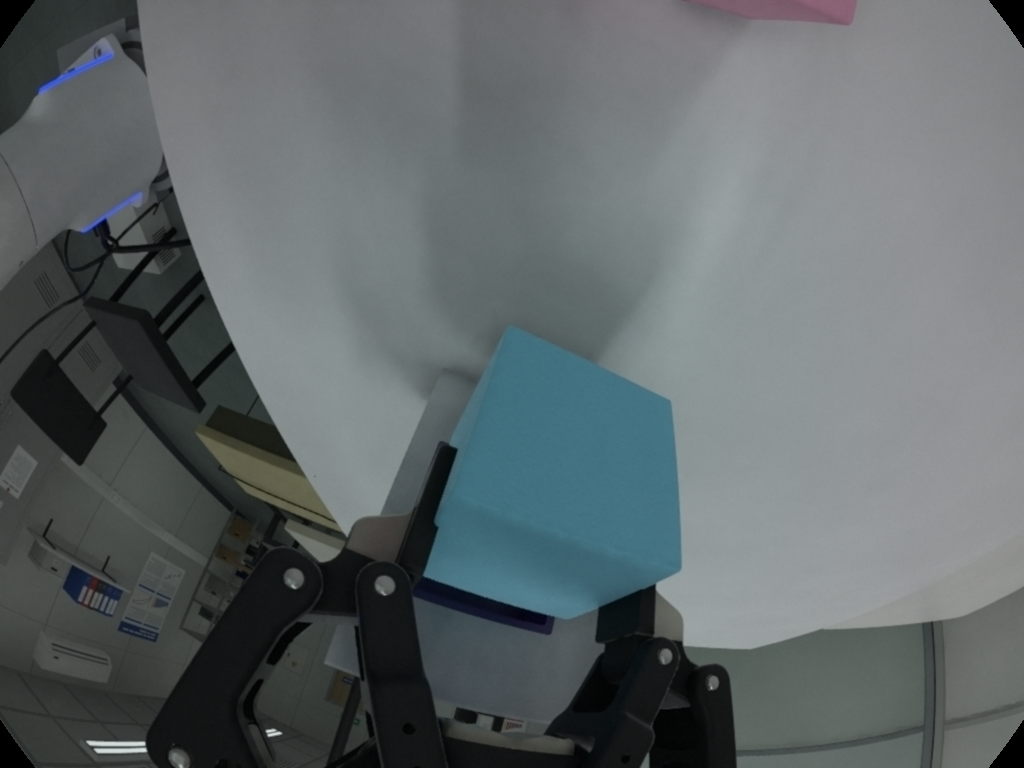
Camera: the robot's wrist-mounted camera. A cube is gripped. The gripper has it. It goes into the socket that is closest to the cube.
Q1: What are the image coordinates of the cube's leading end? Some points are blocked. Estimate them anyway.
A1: (507, 523)

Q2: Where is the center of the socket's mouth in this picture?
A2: (491, 536)

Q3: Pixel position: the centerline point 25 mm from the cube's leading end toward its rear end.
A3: (535, 494)

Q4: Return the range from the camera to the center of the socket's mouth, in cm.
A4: 17.7 cm

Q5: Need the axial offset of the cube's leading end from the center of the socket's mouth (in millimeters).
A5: 21.1

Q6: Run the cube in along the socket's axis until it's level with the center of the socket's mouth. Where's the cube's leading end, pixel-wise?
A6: (492, 537)

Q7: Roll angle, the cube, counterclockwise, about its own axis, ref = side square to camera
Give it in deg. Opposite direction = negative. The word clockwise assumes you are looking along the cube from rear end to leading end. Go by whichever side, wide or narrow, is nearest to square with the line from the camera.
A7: 29

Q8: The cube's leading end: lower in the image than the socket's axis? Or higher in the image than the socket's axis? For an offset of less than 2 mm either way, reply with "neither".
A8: neither

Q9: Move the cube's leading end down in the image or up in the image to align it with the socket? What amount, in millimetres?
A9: 0.6 mm up

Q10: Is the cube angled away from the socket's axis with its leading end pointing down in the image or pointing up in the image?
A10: Down

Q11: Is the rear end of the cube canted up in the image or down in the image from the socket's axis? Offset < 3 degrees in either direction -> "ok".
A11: Up

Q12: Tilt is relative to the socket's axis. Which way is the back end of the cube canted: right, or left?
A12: It's canted right.
